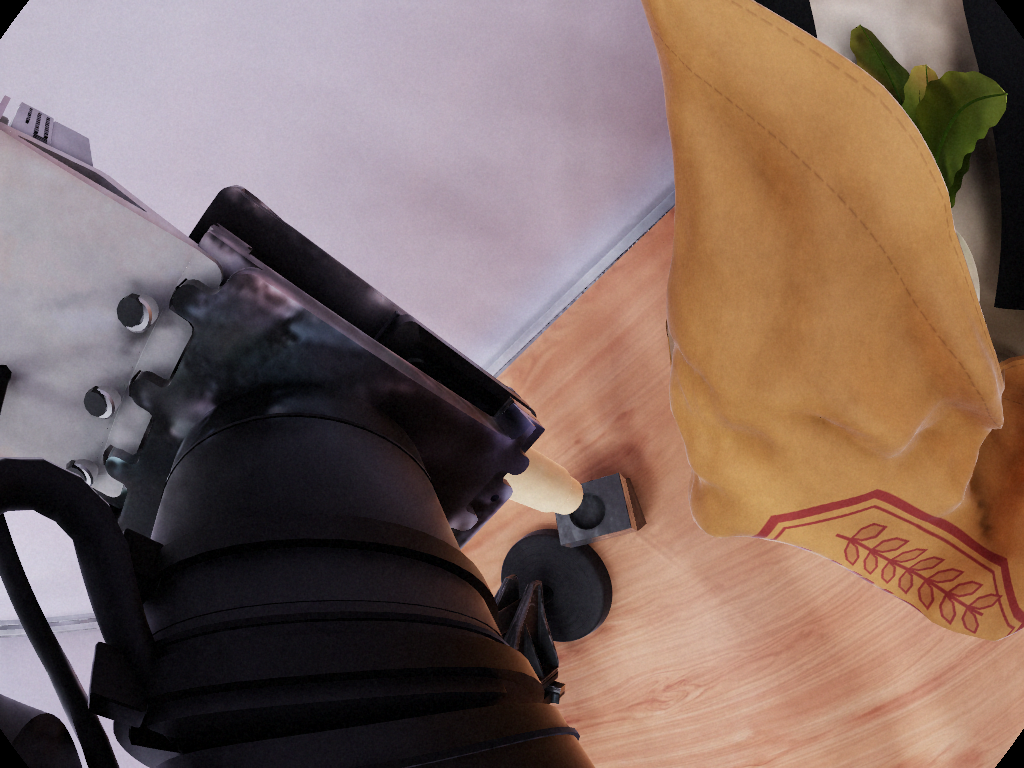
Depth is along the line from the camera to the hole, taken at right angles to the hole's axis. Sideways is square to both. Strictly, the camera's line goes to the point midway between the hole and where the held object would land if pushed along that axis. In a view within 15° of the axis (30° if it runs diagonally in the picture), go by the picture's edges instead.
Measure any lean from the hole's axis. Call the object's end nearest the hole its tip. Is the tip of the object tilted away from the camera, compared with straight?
No
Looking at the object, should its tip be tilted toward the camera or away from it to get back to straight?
away
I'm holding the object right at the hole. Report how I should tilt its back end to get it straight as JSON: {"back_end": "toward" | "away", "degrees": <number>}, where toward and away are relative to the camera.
{"back_end": "toward", "degrees": 13}
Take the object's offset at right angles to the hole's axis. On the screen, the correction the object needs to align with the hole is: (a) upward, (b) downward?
(b) downward
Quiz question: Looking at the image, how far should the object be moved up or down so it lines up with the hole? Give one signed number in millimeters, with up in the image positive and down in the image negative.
-2.2 mm
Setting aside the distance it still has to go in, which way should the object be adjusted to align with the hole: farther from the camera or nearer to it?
Nearer
